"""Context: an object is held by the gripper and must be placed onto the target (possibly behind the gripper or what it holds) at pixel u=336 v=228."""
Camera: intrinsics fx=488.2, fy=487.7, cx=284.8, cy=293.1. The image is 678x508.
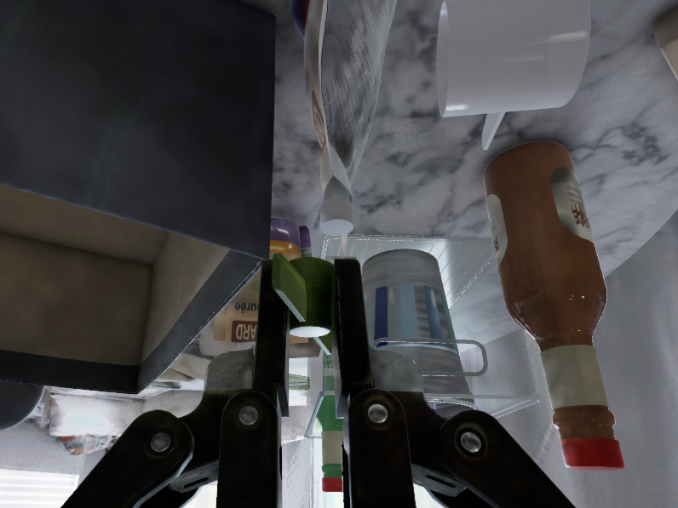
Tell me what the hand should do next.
Shift the object 8.8 mm right and 3.5 mm towards the camera. Then slide it straight on.

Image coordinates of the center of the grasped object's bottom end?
(307, 265)

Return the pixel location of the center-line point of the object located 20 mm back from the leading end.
(307, 330)

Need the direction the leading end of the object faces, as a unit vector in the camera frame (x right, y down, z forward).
[0.01, -0.93, 0.36]

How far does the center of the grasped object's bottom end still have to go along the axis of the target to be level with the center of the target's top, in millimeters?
10.7 mm

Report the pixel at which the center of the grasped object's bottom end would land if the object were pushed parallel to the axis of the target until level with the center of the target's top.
(307, 234)
